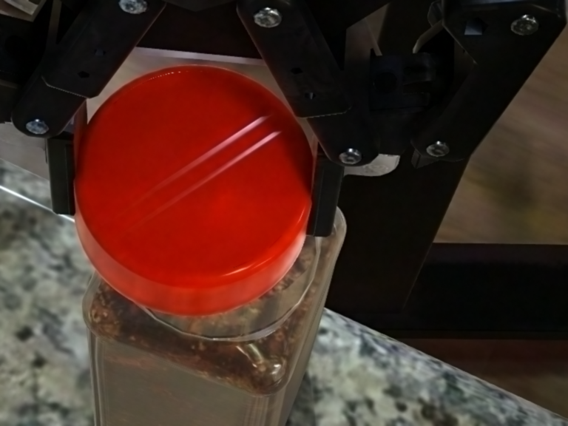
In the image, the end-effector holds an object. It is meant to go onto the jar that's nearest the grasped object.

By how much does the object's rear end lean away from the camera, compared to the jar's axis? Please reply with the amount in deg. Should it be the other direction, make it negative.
-3
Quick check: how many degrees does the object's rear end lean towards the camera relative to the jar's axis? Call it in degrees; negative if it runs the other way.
3
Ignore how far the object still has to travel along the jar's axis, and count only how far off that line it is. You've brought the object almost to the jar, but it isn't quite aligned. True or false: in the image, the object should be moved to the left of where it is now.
False
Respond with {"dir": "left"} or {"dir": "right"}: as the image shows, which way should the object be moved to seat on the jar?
{"dir": "right"}
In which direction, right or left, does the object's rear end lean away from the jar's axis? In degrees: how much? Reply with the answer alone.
0°
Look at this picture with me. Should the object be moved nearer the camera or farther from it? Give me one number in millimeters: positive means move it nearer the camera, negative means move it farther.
-1 mm
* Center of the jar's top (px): [222, 209]
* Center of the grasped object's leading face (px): [192, 204]
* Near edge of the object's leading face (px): [179, 317]
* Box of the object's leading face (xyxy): [73, 97, 310, 316]
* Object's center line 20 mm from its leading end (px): [194, 174]
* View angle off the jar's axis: 24°
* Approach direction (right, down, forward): [-0.09, 0.40, 0.91]
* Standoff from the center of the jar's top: 0.002 m
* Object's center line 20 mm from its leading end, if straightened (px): [195, 170]
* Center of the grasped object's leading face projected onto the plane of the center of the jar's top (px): [192, 208]
